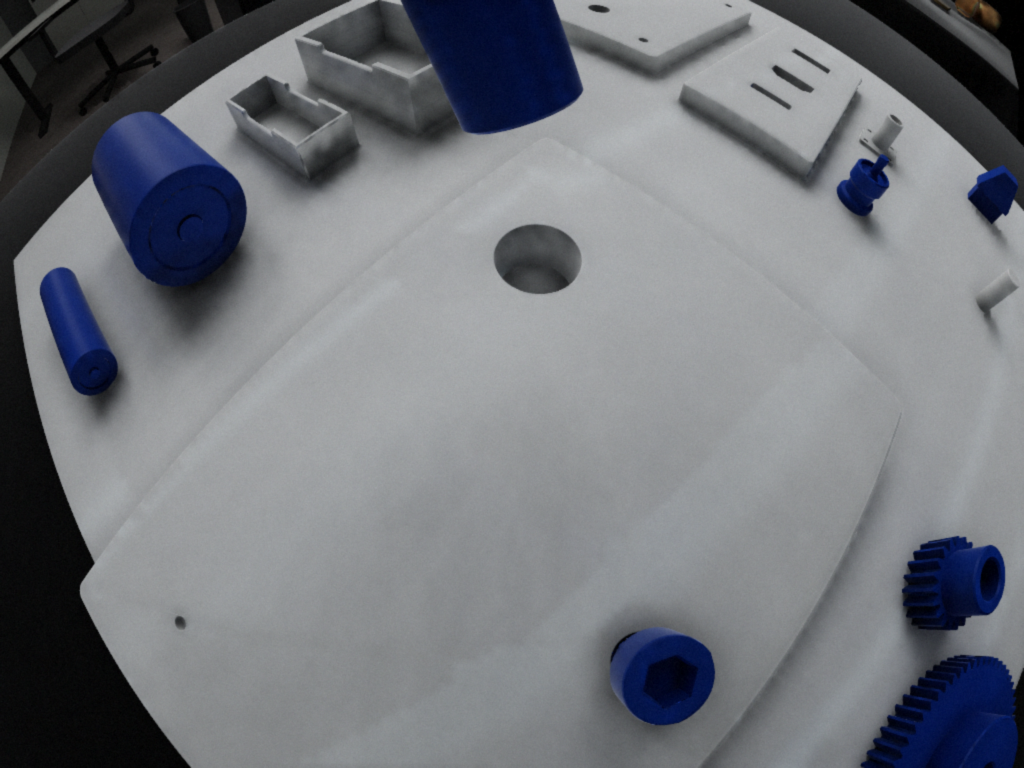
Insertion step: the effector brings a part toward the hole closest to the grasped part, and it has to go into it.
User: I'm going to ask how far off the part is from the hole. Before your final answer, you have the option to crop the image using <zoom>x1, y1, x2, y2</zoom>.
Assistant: <zoom>330, 0, 860, 530</zoom>
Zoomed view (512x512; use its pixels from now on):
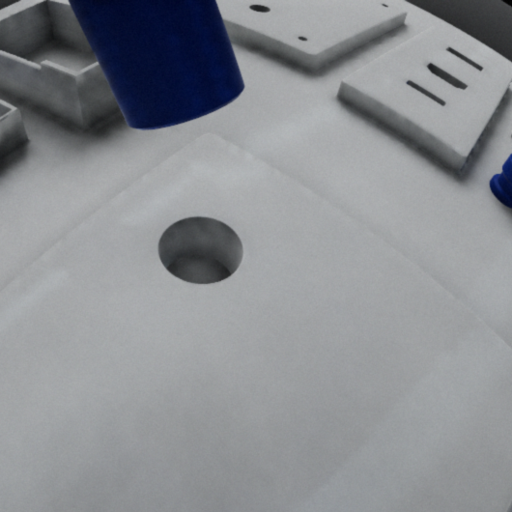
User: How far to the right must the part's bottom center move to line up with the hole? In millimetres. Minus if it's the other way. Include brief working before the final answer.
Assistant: Bottom at [186, 104], hole at [200, 248]
Gap along the axis ≈ 36.9 mm
Pushed straight in, it lands at [181, 263]
Its miss has a component of 18.8 px to the left
Scale that way ≈ 5.09 px/mm
Offset = 18.8 / 5.09 = 3.7 mm
Answer: 3.7
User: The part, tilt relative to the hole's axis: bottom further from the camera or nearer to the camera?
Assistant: nearer
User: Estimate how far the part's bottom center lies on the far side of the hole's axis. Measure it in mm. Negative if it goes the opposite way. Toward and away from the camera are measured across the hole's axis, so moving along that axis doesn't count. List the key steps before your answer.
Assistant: Bottom at [186, 104], hole at [200, 248]
Gap along the axis ≈ 36.9 mm
Pushed straight in, it lands at [181, 263]
Its miss has a component of 16.8 px nearer to the camera
Scale that way ≈ 4.05 px/mm
Offset = 16.8 / 4.05 = 4.1 mm
Answer: -4.1
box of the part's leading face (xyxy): [128, 82, 245, 131]
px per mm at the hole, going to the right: 5.0
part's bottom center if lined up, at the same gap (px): [214, 90]
